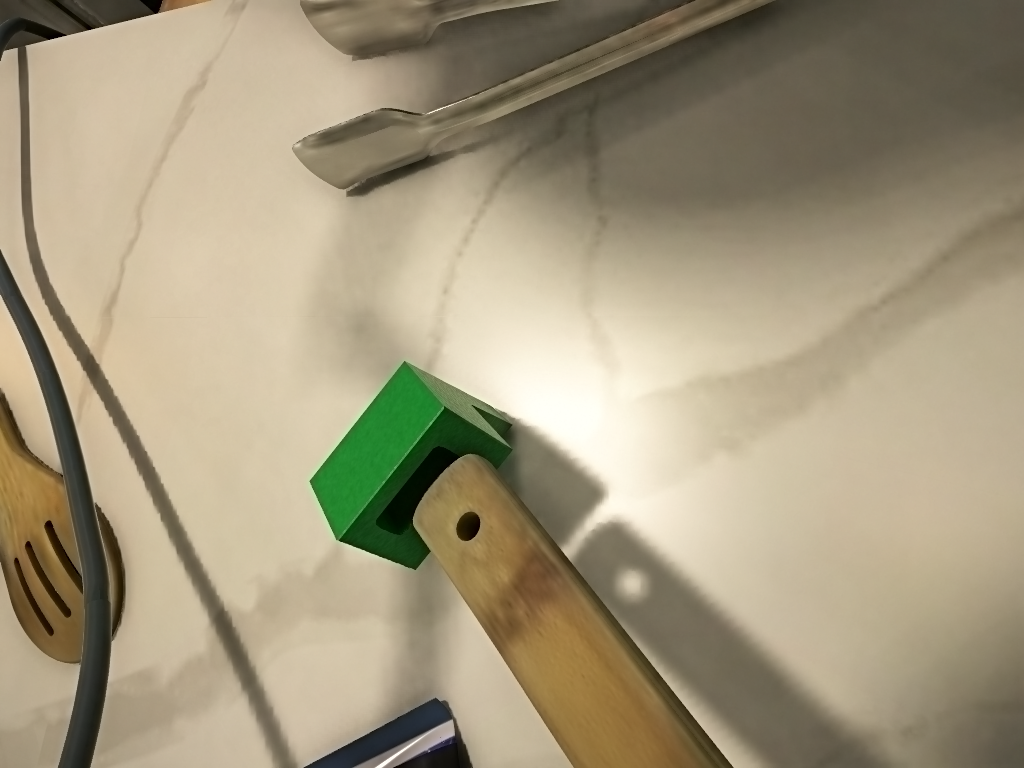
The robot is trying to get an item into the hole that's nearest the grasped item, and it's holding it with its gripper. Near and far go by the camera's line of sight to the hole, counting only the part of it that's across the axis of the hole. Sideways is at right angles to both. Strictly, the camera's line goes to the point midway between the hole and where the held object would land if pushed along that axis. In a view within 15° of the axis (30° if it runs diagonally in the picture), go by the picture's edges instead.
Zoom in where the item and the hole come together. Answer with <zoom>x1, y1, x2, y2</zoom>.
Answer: <zoom>320, 278, 810, 768</zoom>
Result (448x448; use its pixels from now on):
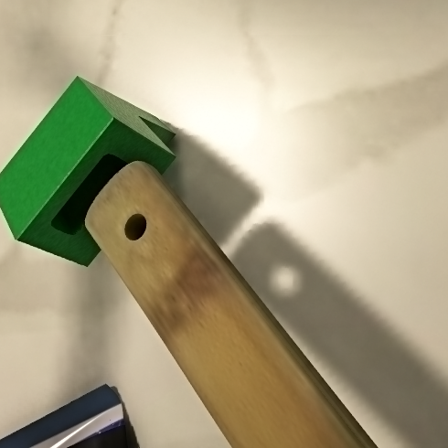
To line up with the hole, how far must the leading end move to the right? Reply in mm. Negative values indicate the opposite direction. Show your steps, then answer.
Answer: Leading end at (112,188), hole at (90,195)
Gap along the axis ≈ 2.6 mm
Pushed straight in, it lands at (109,183)
Its miss has a component of 21.9 px to the right
Scale that way ≈ 3.47 px/mm
Offset = 21.9 / 3.47 = 6.3 mm
Final answer: -6.3
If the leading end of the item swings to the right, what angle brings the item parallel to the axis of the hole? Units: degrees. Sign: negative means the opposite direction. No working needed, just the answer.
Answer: 0
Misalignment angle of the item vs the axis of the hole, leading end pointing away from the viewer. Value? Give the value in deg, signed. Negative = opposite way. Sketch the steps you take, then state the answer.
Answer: If it were straight, the item would be seen about 43° from end-on
It's seen about 49° from end-on
Its tail end leans 49 - 43 = 6° away from the viewer, so its leading end points toward the viewer
Final answer: -6
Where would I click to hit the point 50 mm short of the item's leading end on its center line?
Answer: (207,317)
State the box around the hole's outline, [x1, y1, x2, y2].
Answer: [47, 151, 132, 237]
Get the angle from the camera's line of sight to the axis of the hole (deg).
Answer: 42°
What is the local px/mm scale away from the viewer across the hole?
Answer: 2.5
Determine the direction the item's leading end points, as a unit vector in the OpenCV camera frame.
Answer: [-0.52, -0.51, 0.69]
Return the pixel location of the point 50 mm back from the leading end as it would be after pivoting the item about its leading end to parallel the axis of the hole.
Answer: (200,307)
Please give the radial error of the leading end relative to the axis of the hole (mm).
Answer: 6.3 mm
